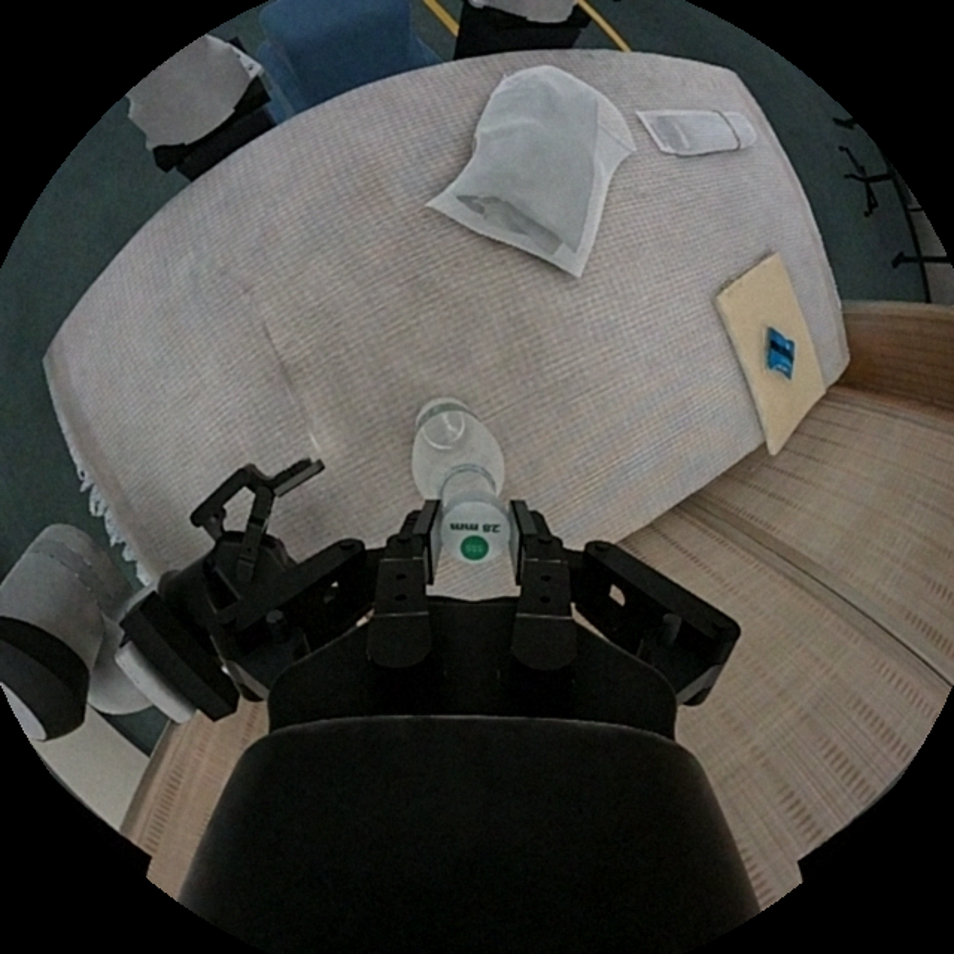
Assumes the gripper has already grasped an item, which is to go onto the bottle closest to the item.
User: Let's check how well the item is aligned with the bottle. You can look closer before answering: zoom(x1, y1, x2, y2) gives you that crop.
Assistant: zoom(400, 440, 550, 590)
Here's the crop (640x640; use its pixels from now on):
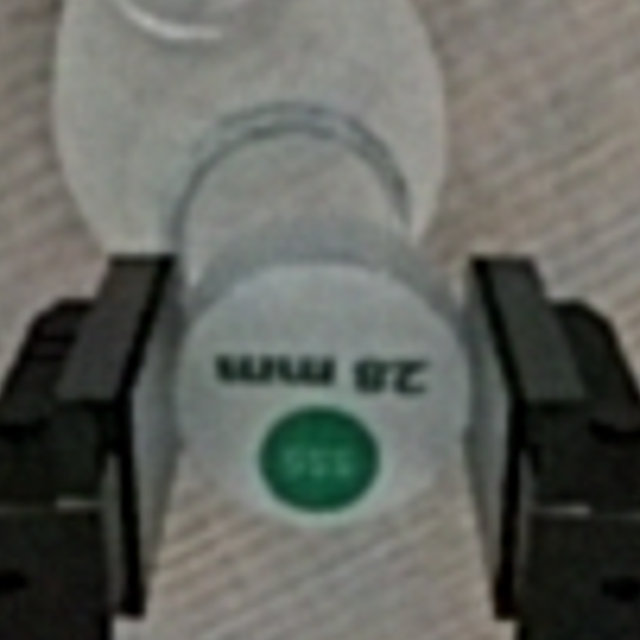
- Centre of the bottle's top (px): (302, 273)
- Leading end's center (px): (321, 346)
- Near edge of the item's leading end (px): (275, 215)
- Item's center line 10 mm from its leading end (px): (321, 384)
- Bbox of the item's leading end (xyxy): [178, 209, 464, 473]
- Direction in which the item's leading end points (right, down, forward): [0.00, -0.28, 0.96]
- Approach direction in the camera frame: [-0.15, -0.29, 0.95]
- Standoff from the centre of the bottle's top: 15.8 mm
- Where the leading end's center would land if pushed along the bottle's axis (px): (302, 291)

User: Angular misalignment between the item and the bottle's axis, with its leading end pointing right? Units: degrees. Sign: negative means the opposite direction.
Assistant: 8

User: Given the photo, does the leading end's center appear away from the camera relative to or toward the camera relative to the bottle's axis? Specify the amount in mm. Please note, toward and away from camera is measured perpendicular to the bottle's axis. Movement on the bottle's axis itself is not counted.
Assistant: 2.2 mm away
